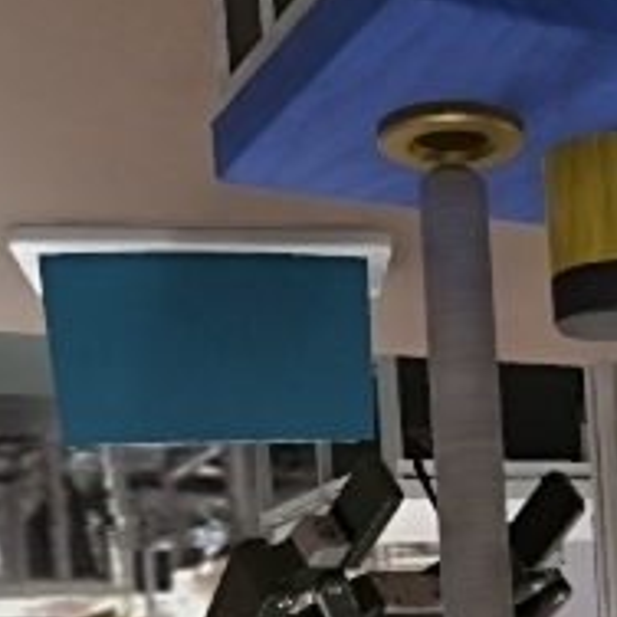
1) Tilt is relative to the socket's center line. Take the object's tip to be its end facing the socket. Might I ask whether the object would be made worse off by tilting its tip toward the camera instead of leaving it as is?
No
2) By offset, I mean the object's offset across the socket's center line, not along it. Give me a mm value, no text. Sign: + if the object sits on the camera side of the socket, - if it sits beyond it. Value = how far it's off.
-2.4
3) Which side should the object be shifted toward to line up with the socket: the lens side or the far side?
the lens side
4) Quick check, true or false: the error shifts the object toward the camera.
False
